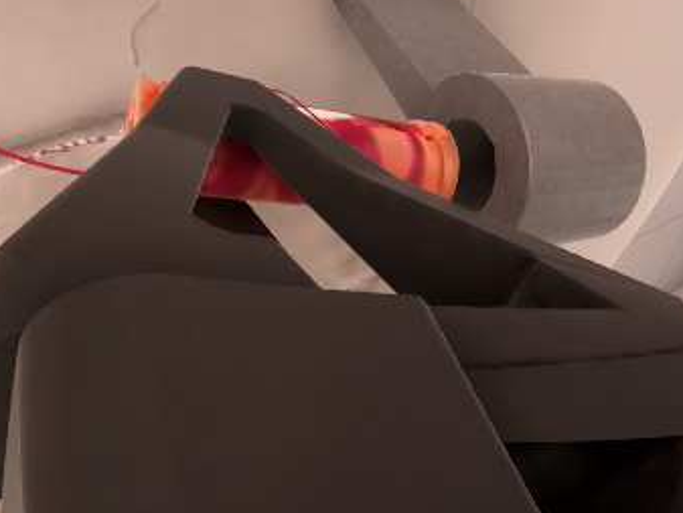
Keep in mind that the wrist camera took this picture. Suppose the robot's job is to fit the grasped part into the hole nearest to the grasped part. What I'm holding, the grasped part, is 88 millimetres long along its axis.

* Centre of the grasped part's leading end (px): [433, 170]
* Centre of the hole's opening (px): [463, 166]
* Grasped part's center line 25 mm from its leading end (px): [320, 157]
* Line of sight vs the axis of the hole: 50 degrees
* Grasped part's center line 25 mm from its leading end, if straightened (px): [323, 176]
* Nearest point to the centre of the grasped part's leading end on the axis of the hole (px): [435, 167]
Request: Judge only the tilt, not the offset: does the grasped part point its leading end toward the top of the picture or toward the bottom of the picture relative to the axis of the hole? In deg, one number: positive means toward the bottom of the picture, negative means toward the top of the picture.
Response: 8
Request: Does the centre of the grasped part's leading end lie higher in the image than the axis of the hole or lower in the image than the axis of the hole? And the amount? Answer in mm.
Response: 0.6 mm lower
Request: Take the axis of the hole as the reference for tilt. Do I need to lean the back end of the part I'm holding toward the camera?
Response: Yes.
